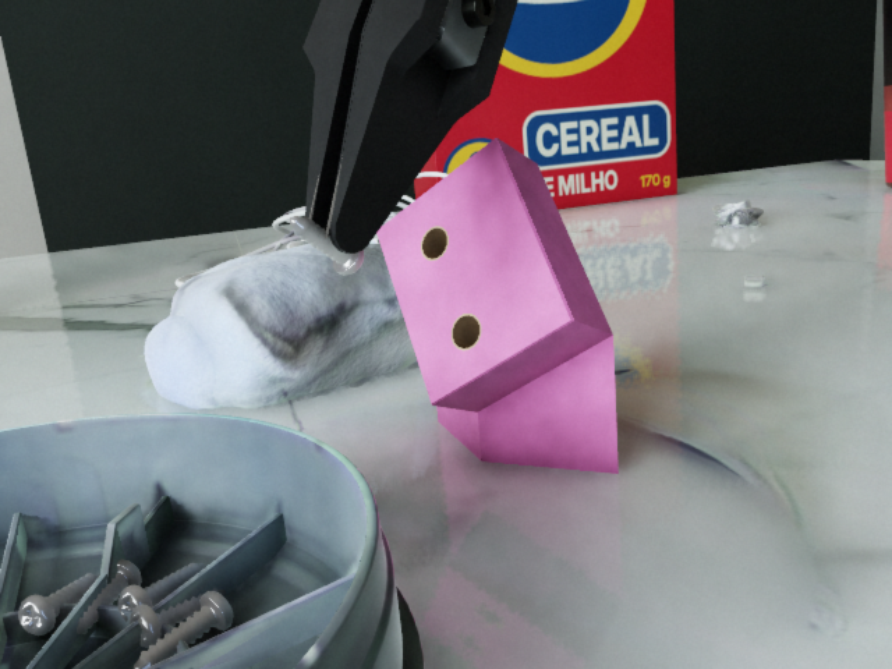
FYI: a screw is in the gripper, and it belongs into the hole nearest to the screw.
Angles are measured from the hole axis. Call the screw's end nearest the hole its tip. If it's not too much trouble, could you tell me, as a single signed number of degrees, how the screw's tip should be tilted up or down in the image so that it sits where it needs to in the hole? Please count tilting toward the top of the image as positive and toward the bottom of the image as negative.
+12°

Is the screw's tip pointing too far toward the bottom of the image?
Yes

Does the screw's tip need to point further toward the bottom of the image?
No

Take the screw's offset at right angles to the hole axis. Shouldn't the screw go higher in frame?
No

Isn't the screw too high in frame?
Yes
